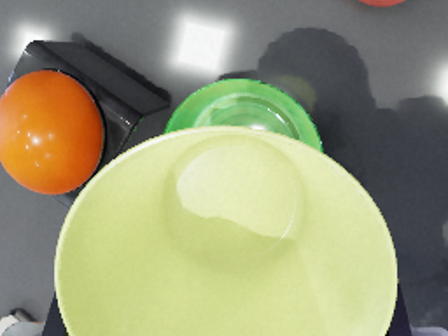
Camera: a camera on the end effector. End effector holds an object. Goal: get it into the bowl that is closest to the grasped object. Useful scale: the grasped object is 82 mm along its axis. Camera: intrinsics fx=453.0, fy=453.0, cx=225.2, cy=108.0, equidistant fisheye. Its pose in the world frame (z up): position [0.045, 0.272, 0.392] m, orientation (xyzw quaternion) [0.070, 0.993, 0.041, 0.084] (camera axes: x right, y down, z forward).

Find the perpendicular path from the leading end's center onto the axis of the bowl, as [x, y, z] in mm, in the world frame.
[18.6, 12.1, 0.0]
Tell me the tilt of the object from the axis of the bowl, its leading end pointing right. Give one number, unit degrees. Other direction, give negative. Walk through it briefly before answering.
Leading end at (233, 203)
50 mm back along its center line: (228, 250)
If it were straight, that would be at (208, 254)
The difference has a component of 20.5 px right
At about 3.46 px/mm, that's 20.5 / 3.46 = 5.9 mm
Its back end leans asin(5.9 / 50) = 7° that way, so its leading end points left
Answer: -7
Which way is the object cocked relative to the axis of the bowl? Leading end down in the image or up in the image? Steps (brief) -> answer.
Leading end at (233, 203)
50 mm back along its center line: (228, 250)
If it were straight, that would be at (208, 254)
The difference has a component of 5.2 px up in the image
At about 3.16 px/mm, that's 5.2 / 3.16 = 1.6 mm
Its back end leans asin(1.6 / 50) = 2° that way, so its leading end points down in the image
Answer: Down
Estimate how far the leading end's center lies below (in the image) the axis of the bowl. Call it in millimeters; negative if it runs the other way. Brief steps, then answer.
Leading end at (233, 203), bowl at (240, 161)
Gap along the axis ≈ 146.1 mm
Pushed straight in, it lands at (263, 142)
Its miss has a component of 20.3 px up in the image
Scale that way ≈ 1.38 px/mm
Offset = 20.3 / 1.38 = 14.7 mm
Answer: -14.7
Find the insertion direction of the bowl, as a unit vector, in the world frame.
[0.00, 0.00, -1.00]
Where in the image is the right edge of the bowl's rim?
(322, 163)
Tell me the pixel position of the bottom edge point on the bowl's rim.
(239, 237)
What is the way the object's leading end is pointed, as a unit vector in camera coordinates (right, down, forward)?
[0.04, -0.06, 1.00]
